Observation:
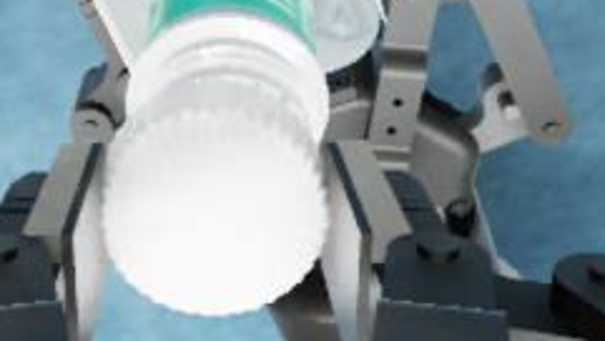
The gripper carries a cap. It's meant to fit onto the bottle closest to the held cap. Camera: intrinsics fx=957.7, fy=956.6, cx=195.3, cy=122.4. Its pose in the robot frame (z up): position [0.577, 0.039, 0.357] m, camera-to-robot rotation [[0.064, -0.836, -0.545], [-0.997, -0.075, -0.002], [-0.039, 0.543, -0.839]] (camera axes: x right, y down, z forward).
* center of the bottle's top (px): (225, 151)
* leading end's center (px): (213, 181)
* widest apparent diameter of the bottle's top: 176 px
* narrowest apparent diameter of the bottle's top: 144 px
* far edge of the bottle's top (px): (223, 220)
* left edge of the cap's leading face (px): (103, 178)
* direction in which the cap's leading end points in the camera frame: [0.02, -0.35, 0.94]
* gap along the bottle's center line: 6.6 mm
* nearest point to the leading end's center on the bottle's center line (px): (224, 174)
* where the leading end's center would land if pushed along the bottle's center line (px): (214, 158)
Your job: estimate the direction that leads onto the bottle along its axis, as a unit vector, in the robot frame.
[0.00, 0.00, -1.00]
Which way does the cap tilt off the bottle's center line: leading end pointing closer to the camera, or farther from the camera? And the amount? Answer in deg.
farther, 13°
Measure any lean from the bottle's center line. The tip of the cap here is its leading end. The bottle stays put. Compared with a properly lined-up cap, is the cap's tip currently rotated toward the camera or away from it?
The tip is rotated 13° away from the camera.
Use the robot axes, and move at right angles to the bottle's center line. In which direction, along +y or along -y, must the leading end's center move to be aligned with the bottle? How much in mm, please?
-y, 1.8 mm
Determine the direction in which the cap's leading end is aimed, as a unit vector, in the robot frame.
[-0.22, 0.01, -0.98]
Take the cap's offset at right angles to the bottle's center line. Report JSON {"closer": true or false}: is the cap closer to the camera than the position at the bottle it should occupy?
{"closer": false}
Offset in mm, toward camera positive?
-1.6 mm
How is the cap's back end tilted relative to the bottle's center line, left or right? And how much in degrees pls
right, 1°
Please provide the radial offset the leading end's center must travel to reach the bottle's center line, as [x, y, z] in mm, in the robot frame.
[1.7, -1.8, 0.0]
